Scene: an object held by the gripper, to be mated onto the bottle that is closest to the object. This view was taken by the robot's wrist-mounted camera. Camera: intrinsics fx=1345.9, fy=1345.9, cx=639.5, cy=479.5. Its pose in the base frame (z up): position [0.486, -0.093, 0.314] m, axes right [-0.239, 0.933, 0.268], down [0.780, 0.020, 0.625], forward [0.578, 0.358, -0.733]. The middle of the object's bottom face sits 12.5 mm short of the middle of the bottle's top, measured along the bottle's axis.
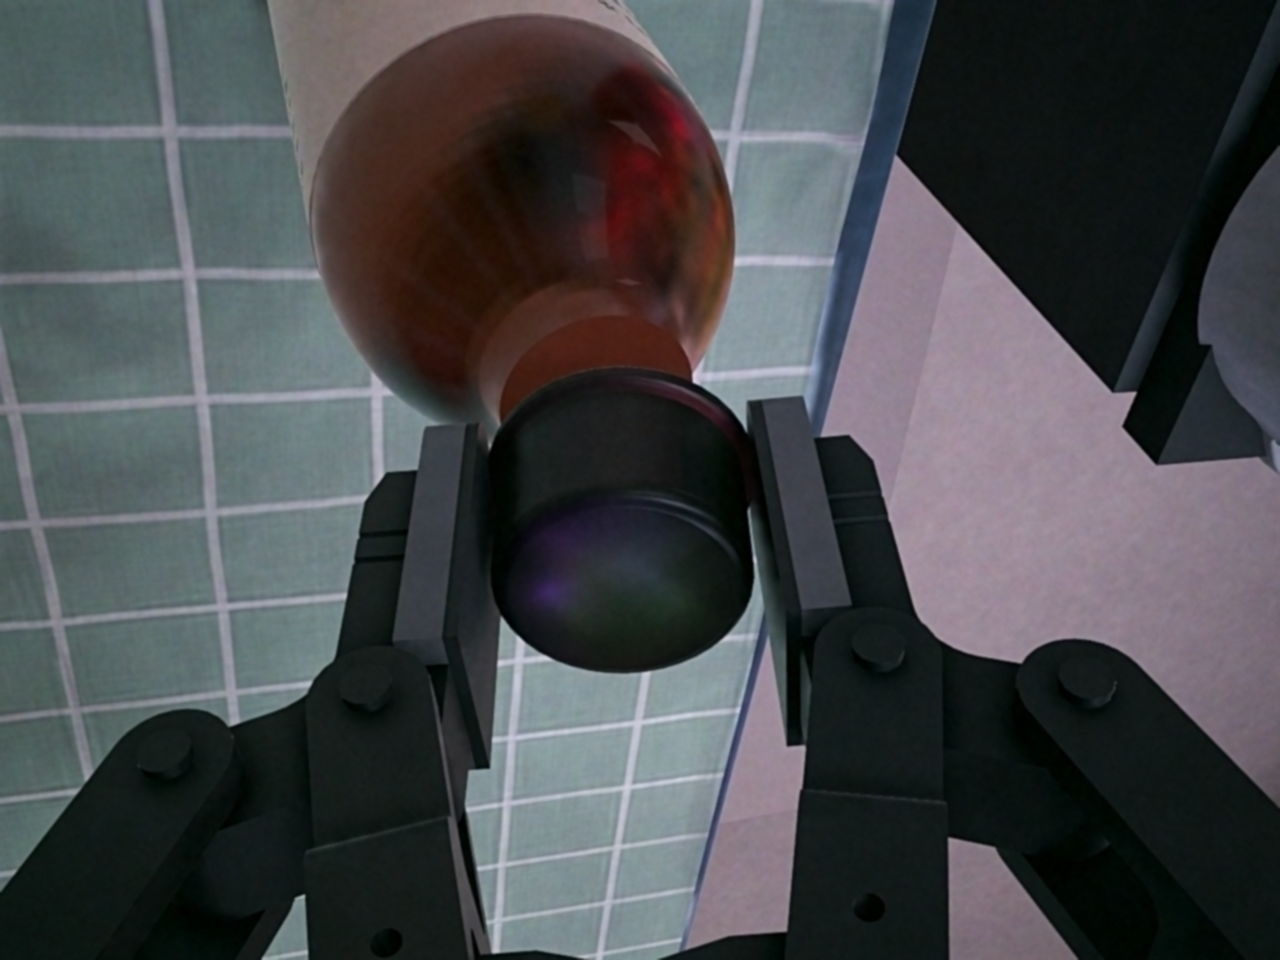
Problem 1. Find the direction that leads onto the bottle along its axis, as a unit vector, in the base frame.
[0.00, 0.00, -1.00]
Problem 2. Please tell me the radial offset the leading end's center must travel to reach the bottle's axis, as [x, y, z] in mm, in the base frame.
[-2.2, -0.4, 0.0]
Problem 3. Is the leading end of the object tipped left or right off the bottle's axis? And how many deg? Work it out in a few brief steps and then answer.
Leading end at [621, 473]
20 mm back along its center line: [622, 586]
If it were straight, that would be at [666, 581]
The difference has a component of 42.4 px left
At about 8.72 px/mm, that's 42.4 / 8.72 = 4.9 mm
Its tail end leans asin(4.9 / 20) = 14° that way, so its leading end points right
Answer: right, 14 degrees
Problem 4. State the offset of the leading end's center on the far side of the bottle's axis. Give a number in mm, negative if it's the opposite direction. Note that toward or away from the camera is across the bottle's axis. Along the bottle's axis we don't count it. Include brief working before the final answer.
Leading end at [621, 473], bottle at [597, 400]
Gap along the axis ≈ 12.5 mm
Pushed straight on, it lands at [597, 414]
Its miss has a component of 12.6 px away from the camera
Scale that way ≈ 5.87 px/mm
Offset = 12.6 / 5.87 = 2.1 mm
Answer: +2.1
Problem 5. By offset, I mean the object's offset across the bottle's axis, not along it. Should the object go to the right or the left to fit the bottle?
It should go to the right.
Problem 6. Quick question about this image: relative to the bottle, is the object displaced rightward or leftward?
It's displaced leftward.
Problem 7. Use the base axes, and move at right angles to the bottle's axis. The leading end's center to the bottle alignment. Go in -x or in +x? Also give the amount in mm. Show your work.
Move right ≈ 0.8 mm, along [-0.52, 0.86, 0.00]
Move away from the camera ≈ -2.1 mm, along [0.86, 0.52, 0.00]
x: 0.8 × -0.52 + -2.1 × 0.86 = -2.2 mm
Answer: -x, 2.2 mm
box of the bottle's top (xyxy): [498, 315, 693, 478]
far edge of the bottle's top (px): [626, 469]
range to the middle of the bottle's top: 17.7 cm
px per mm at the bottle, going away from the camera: 5.9
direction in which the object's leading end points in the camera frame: [-0.02, -0.66, 0.76]
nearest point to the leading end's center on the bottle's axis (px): [622, 458]
